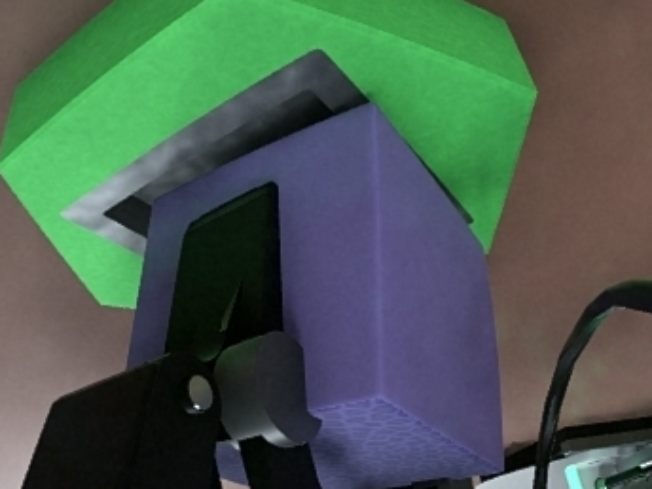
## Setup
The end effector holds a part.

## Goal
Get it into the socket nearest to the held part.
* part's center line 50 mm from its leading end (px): (322, 418)
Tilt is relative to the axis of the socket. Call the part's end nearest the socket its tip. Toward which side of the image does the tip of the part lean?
Right
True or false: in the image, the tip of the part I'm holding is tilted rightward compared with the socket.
True
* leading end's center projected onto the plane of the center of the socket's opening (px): (323, 201)
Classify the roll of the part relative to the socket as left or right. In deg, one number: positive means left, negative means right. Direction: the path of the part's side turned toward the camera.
-0.9
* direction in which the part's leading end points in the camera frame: [0.00, -0.87, 0.50]
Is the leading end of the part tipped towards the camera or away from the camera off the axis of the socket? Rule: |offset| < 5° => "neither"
neither
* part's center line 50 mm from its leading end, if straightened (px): (354, 419)
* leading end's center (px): (326, 221)
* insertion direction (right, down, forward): [-0.14, -0.88, 0.46]
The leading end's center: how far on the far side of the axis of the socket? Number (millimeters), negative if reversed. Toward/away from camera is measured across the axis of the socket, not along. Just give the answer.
-4
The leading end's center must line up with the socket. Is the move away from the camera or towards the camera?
away
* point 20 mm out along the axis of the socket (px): (284, 284)
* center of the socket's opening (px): (277, 215)
